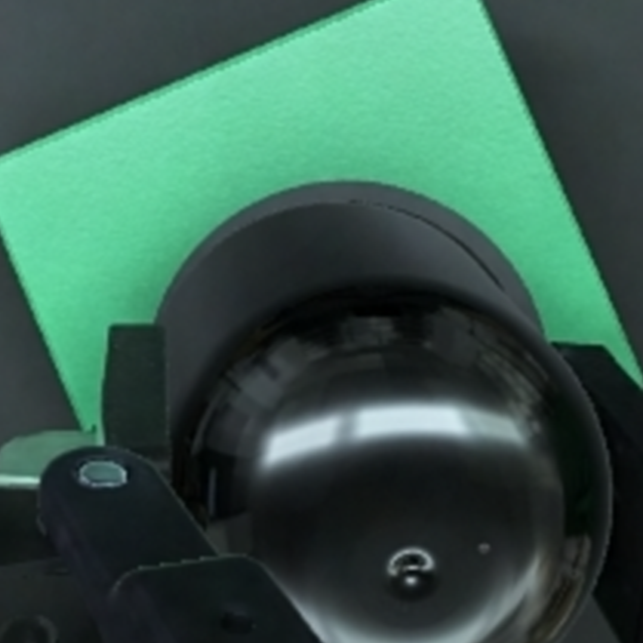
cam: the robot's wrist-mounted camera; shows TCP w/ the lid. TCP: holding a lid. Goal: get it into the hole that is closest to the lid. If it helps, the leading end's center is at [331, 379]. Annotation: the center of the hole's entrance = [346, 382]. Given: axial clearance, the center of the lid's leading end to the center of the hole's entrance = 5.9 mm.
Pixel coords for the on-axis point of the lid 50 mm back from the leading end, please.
[406, 561]
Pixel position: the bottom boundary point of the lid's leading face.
[325, 547]
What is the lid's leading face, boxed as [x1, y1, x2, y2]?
[148, 202, 515, 546]
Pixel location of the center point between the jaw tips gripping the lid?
[343, 389]
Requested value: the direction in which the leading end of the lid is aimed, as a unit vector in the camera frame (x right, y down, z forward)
[0.01, -0.21, 0.98]
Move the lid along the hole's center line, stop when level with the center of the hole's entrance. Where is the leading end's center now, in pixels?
[325, 373]
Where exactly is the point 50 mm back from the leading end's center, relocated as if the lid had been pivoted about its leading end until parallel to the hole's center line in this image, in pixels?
[396, 459]
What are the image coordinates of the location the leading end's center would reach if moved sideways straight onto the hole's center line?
[353, 389]
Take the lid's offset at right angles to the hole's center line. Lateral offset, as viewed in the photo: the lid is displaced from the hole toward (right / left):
Left
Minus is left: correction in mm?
3 mm
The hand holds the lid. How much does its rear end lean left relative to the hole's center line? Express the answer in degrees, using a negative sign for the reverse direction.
-1
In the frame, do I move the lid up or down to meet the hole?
down
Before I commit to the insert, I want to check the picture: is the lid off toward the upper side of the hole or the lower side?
It's off toward the upper side in the picture.
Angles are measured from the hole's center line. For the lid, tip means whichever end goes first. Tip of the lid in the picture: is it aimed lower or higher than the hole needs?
higher
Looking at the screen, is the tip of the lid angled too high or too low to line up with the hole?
Too high
